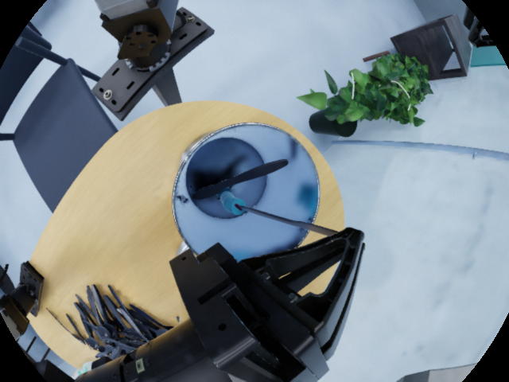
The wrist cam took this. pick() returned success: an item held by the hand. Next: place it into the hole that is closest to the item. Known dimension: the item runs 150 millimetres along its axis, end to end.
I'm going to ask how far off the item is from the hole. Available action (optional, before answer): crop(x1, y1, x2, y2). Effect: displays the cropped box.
crop(200, 160, 300, 260)
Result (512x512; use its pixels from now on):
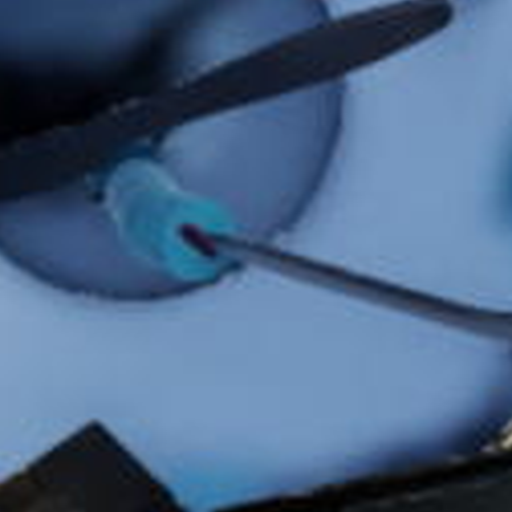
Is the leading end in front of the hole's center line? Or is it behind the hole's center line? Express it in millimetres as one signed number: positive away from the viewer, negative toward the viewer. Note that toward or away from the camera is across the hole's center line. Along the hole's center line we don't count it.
2.6
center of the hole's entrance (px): x=199, y=240
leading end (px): x=211, y=240
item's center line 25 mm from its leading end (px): x=268, y=258
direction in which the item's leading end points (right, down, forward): [-0.56, -0.09, 0.82]
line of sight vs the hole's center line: 30.5°
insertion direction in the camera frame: [-0.55, -0.10, 0.83]
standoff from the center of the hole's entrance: 0.7 mm
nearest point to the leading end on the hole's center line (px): x=201, y=241
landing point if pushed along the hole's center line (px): x=209, y=240
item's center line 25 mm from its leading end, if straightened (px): x=266, y=259
